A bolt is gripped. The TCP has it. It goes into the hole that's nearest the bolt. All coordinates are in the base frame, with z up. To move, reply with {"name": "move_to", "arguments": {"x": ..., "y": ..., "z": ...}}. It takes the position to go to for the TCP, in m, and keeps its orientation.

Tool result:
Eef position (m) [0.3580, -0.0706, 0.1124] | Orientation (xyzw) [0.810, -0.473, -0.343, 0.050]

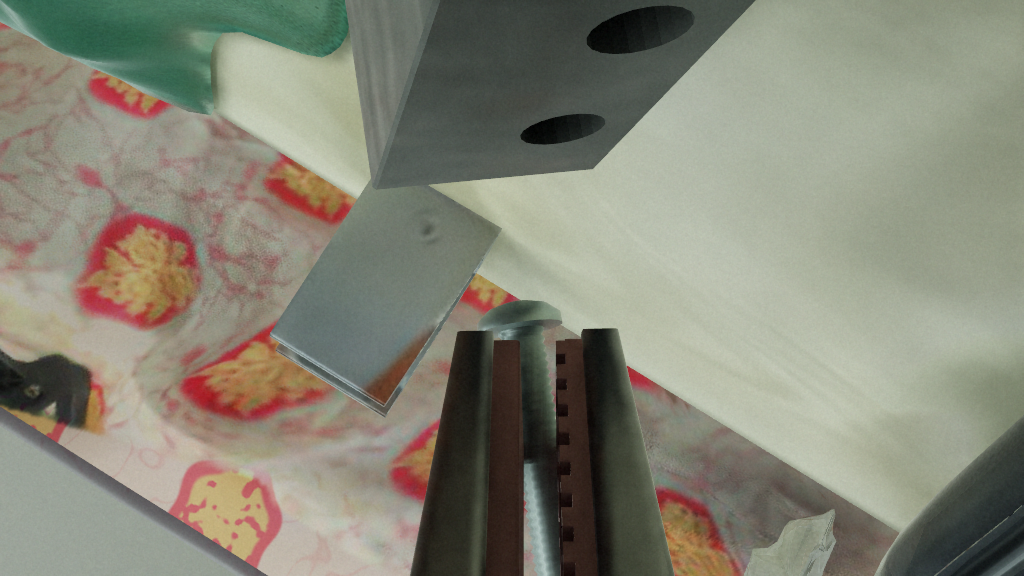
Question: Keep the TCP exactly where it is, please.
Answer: {"name": "move_to", "arguments": {"x": 0.3580, "y": -0.0706, "z": 0.1124}}
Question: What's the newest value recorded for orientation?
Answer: [0.810, -0.473, -0.343, 0.050]
